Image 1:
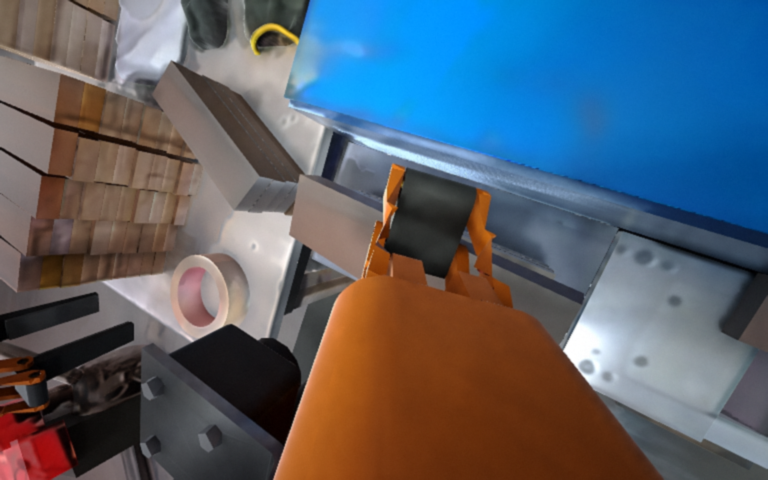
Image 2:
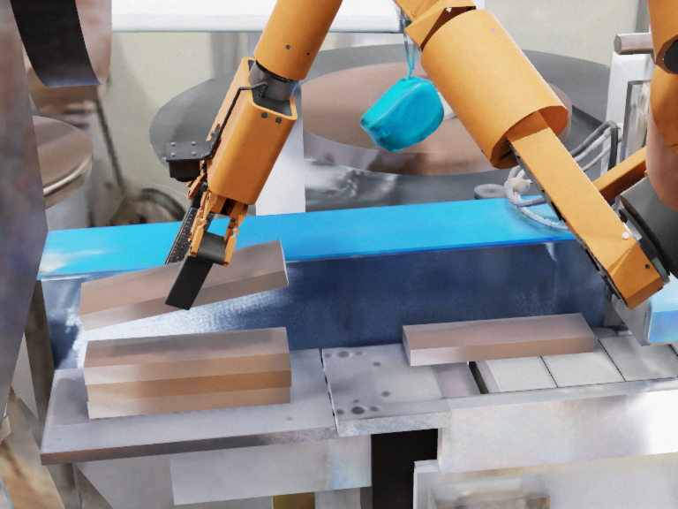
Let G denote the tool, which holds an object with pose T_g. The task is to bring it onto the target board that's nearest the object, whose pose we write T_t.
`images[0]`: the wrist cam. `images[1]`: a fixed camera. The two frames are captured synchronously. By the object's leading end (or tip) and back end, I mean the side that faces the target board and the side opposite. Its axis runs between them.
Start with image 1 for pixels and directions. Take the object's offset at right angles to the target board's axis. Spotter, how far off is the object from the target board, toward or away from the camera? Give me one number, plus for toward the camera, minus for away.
+4.7 mm
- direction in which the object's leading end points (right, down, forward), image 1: [0.58, -0.12, 0.81]
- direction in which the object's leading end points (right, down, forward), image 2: [0.17, 0.79, 0.59]
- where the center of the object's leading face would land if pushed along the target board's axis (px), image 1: [428, 249]
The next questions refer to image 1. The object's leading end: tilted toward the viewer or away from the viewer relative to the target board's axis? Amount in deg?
toward, 14°
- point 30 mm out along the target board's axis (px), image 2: [184, 316]
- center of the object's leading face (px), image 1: [407, 254]
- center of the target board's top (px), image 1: [423, 252]
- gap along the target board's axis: 51.5 mm
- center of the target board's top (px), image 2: [187, 346]
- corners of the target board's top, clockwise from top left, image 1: [340, 185], [556, 274], [526, 334], [323, 235]
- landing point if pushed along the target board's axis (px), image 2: [190, 344]
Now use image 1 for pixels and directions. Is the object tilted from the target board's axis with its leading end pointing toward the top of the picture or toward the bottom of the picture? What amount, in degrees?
up, 1°
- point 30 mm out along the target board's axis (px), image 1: [411, 255]
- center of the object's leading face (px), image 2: [186, 292]
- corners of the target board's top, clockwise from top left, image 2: [87, 340], [286, 326], [289, 353], [82, 368]
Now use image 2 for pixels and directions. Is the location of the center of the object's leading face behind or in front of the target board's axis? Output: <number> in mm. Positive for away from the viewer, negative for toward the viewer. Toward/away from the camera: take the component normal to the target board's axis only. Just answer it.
+3.5
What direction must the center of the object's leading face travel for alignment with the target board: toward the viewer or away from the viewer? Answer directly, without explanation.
toward
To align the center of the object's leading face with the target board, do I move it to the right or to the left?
left
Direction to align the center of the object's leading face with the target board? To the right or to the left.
left
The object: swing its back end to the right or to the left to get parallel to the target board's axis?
right
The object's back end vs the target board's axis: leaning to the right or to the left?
left
